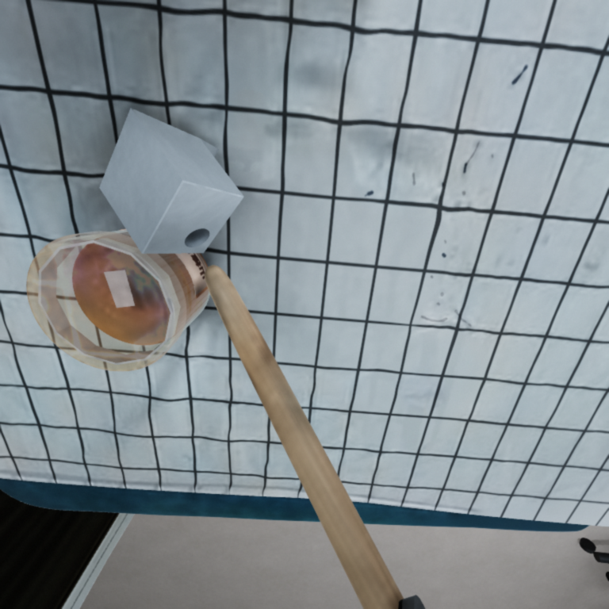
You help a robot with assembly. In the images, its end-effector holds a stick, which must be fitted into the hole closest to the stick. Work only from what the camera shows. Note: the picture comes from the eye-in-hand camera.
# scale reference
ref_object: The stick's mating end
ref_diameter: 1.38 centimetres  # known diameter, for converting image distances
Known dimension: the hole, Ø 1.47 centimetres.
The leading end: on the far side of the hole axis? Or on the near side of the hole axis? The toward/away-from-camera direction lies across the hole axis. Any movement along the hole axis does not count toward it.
far side

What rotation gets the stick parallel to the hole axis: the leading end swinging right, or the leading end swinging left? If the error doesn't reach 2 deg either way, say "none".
left

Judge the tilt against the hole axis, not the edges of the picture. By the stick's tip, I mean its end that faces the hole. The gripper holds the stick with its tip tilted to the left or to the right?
The tip is tilted to the right.

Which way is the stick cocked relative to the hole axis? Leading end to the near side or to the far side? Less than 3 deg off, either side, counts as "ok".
far side

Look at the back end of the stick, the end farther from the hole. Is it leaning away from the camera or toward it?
Toward it

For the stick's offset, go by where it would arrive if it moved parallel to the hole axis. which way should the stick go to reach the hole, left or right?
right

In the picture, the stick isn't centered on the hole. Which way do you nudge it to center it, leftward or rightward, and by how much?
Rightward, 3.2 mm
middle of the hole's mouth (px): x=197, y=238
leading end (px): x=211, y=268
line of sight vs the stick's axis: 61 deg
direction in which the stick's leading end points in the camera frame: [-0.50, -0.83, 0.25]

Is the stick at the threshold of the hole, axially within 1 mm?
no
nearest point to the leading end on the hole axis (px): x=215, y=264
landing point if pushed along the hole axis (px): x=193, y=242
